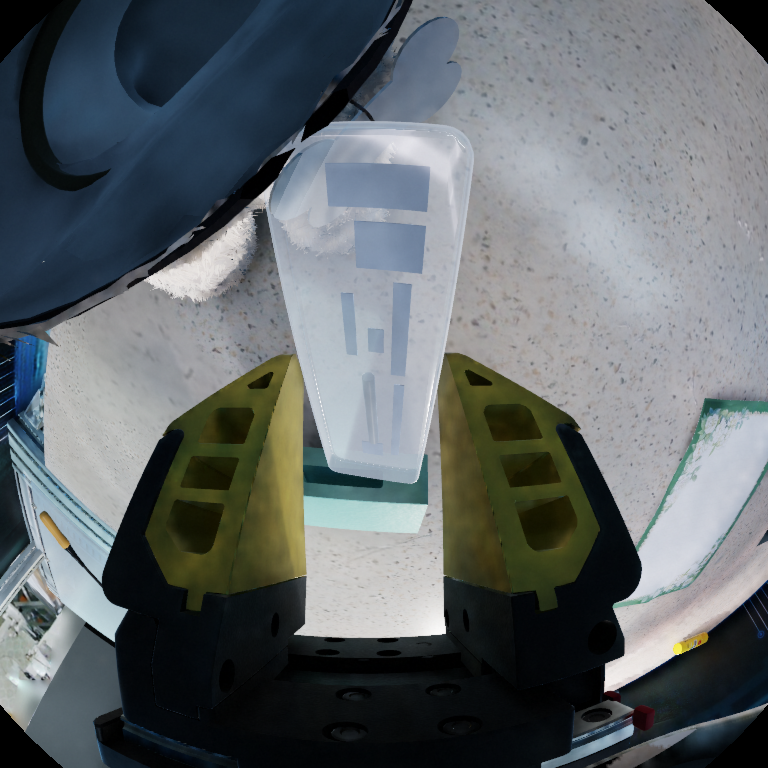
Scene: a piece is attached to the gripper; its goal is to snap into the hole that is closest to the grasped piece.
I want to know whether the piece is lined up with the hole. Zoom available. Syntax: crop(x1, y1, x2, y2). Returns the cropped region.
crop(170, 190, 630, 650)
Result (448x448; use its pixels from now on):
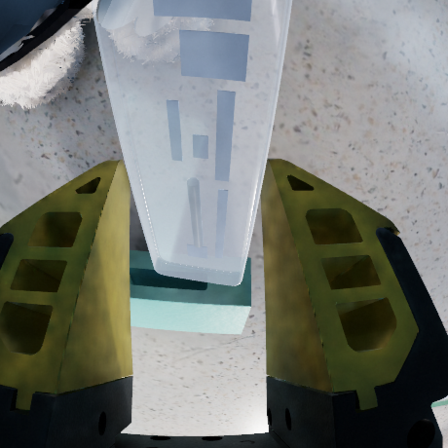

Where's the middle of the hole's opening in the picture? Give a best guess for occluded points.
(165, 279)

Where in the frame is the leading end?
(198, 274)

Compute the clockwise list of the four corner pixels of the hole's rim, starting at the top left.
(125, 267), (208, 273), (207, 290), (122, 283)

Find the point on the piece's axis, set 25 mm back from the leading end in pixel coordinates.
(197, 246)

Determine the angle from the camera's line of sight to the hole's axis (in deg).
26

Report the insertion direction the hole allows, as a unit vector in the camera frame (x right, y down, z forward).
[-0.01, 0.65, 0.76]

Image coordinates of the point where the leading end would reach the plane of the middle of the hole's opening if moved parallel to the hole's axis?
(198, 282)

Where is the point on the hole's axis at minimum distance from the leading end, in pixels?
(163, 271)

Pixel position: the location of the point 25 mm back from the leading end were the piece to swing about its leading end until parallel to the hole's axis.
(197, 245)

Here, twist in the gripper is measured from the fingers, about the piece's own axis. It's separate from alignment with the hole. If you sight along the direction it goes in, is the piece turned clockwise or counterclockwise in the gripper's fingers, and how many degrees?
Clockwise, 11 degrees

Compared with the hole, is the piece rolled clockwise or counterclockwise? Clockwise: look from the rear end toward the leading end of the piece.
Clockwise

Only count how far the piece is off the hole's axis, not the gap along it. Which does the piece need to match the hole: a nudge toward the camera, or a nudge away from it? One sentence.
It needs a nudge away from the camera.

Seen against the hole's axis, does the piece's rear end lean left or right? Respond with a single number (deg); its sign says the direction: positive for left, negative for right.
1
